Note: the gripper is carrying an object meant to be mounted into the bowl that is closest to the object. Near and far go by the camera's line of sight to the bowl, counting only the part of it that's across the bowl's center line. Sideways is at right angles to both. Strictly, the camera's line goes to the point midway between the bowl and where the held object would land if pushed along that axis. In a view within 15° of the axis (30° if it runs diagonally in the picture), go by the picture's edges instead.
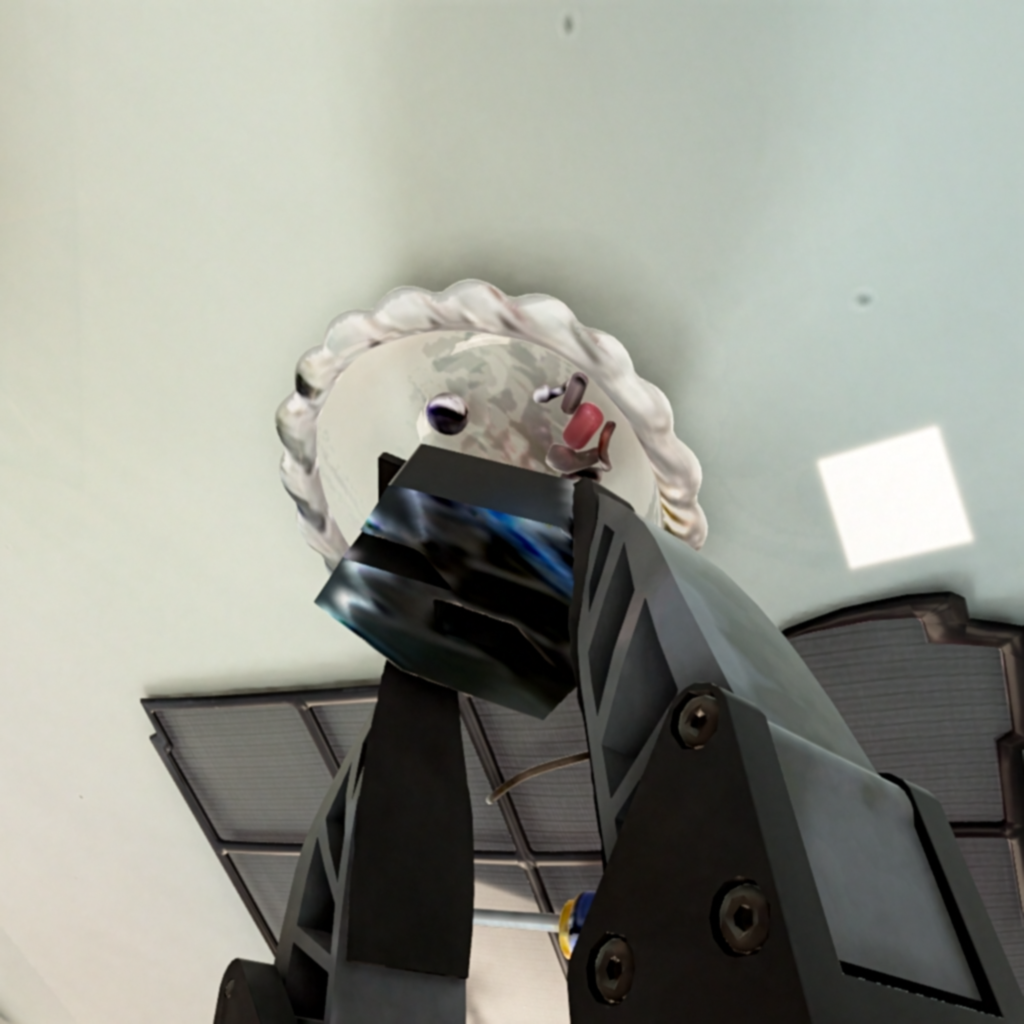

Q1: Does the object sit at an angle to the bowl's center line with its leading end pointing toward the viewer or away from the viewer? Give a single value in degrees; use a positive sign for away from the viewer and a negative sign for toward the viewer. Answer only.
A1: 0
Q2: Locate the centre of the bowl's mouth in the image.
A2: (475, 509)
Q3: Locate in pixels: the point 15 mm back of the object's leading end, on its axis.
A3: (470, 600)
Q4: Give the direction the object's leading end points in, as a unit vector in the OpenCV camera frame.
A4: [0.27, -0.49, 0.83]
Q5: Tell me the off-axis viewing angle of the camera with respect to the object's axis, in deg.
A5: 37 degrees
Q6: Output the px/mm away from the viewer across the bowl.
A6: 4.1
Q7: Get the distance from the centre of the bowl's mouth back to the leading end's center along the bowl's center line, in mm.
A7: 11.7 mm
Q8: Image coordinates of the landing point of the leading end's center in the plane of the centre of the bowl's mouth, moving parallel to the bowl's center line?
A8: (511, 524)
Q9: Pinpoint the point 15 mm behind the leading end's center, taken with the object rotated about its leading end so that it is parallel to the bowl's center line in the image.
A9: (468, 599)
